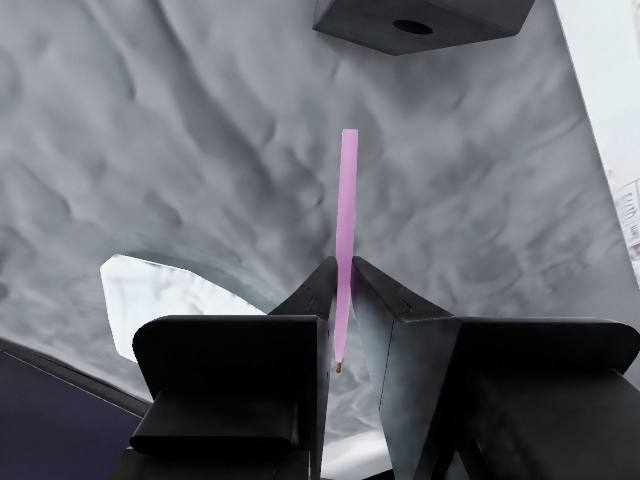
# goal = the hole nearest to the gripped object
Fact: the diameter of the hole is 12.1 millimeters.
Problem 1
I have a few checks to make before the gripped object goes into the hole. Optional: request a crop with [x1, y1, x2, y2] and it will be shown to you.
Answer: [220, 0, 500, 280]
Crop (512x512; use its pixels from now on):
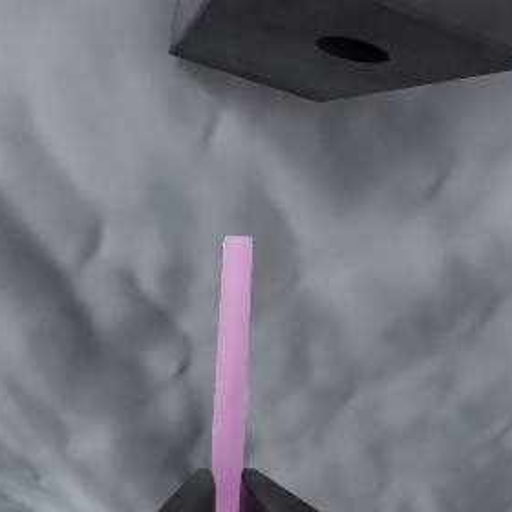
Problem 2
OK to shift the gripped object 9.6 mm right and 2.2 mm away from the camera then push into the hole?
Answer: Not yet. Swing the gripped object's rear end 14° left and 6° away from the camera, pivoting on its leading end. Then make that move, and slide it straight in.
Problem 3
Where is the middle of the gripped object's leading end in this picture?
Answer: (238, 236)
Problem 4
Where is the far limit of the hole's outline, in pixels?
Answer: (347, 59)
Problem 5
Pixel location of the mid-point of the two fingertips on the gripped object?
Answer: (220, 488)
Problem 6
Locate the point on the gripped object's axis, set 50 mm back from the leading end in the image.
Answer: (226, 470)
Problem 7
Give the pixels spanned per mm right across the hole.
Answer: 6.4
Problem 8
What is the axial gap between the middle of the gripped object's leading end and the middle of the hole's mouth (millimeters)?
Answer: 29.8 mm
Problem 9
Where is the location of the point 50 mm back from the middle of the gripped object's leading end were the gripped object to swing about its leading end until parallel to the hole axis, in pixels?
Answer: (180, 450)
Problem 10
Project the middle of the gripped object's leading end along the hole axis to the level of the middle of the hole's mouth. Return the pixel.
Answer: (293, 31)
